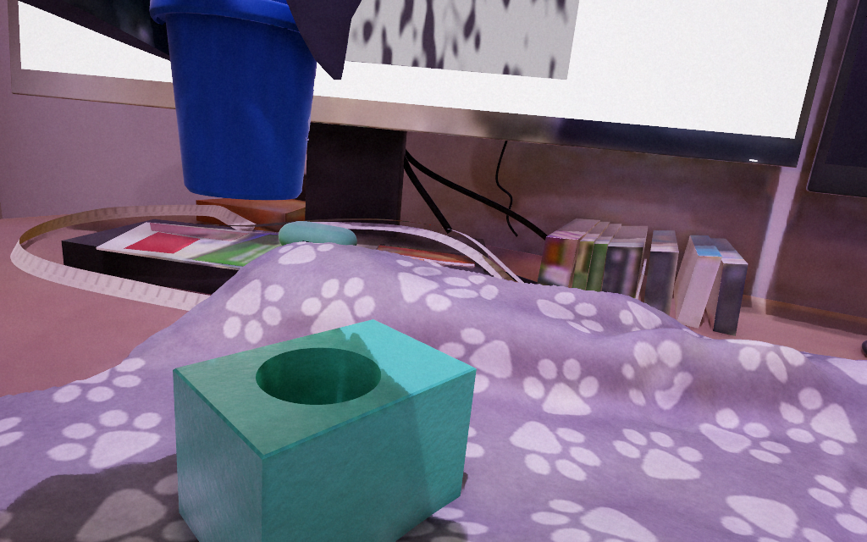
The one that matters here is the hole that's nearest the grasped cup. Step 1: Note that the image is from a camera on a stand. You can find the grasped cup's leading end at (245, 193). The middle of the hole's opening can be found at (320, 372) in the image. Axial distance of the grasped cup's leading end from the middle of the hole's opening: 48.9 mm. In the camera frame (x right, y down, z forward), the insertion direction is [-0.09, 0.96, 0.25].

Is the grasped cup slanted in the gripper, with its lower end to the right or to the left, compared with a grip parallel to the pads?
Left
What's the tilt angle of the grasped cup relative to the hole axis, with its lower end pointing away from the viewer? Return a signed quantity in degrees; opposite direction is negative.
-1
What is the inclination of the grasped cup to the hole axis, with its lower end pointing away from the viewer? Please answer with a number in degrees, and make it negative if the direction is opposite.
-1
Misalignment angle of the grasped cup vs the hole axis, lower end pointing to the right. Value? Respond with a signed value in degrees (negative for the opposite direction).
0
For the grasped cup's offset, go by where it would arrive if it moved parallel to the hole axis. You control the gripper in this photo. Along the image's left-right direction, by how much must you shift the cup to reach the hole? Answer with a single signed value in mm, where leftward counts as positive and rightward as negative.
-20 mm
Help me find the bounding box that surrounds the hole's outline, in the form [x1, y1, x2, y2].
[255, 347, 381, 404]
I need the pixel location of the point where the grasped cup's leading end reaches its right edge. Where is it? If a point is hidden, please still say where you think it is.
(301, 197)
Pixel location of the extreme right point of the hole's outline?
(380, 370)
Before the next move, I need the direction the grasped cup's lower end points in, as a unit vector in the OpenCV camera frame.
[-0.10, 0.97, 0.24]
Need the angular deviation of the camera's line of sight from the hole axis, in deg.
63°
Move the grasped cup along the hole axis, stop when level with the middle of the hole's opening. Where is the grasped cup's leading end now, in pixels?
(245, 372)
